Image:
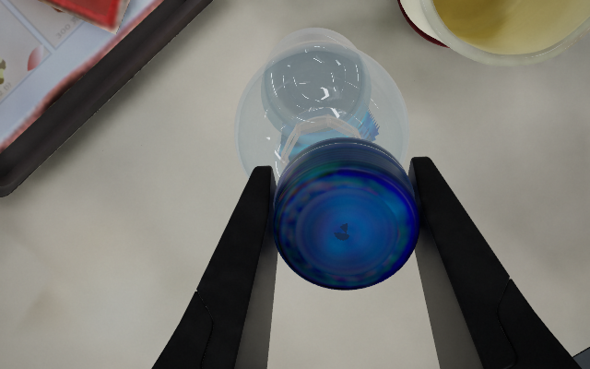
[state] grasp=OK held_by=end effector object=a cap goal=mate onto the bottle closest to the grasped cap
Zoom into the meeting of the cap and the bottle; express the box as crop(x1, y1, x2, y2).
crop(250, 30, 530, 310)
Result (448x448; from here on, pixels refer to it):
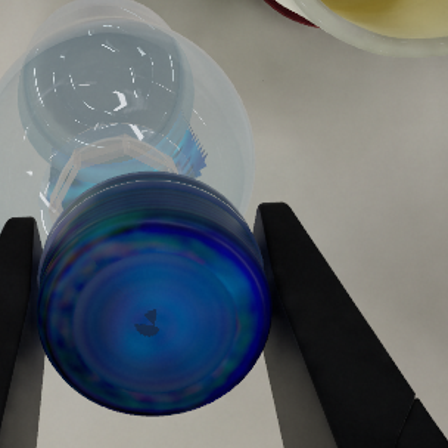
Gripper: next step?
Swing the cap's tail end 2.1° right and 5.8° toward the camera, pivoting on its leading end. Shift the cap 3.3 mm left and 2.2 mm away from the camera. Then slide it straight on.
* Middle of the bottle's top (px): (120, 217)
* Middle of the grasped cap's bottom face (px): (148, 271)
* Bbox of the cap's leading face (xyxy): [41, 169, 257, 361]
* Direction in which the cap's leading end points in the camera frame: [0.04, -0.44, 0.90]
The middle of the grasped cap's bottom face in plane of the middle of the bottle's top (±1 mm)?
No
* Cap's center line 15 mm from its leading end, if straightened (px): (156, 312)
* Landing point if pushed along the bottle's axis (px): (135, 204)
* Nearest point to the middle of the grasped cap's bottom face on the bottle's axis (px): (128, 287)
